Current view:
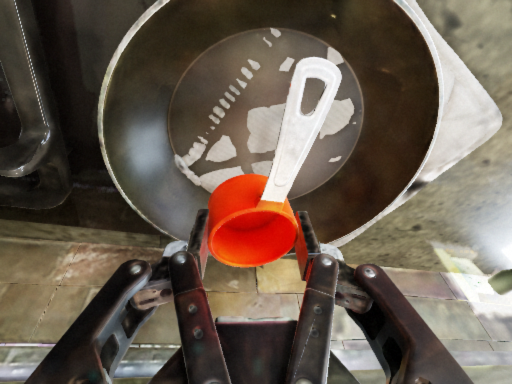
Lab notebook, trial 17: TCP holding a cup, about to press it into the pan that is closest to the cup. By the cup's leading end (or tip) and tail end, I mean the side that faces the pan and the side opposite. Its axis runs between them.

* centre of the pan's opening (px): (273, 168)
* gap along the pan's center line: 7 mm
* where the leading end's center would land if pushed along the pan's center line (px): (246, 195)
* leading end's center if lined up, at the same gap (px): (274, 176)

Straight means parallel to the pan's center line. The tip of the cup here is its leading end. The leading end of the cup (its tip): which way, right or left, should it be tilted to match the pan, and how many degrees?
Right, 5°

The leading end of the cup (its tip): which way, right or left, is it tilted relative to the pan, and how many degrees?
Left, 5°

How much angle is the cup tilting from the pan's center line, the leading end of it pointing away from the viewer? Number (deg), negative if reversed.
1

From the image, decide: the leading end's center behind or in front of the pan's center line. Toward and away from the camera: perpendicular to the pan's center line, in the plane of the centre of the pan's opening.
behind

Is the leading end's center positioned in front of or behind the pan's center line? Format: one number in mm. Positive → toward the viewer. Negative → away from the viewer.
-20
